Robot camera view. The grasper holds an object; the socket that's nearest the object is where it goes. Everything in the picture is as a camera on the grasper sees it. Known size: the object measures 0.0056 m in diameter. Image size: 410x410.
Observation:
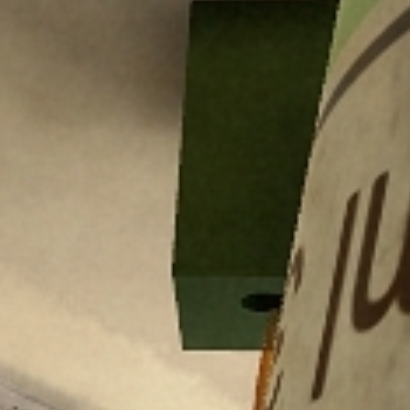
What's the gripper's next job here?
Swing the object's back end 6° closer to the camera, pivoting on its leading end. Shift the object 2.5 mm left and 1.8 mm farther from the camera. Then push it straight in.
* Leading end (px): (283, 310)
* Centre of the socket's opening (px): (264, 302)
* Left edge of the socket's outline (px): (239, 302)
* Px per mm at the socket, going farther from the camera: 2.9
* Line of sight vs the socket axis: 70°
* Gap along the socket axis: 1.6 mm
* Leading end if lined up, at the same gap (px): (263, 315)
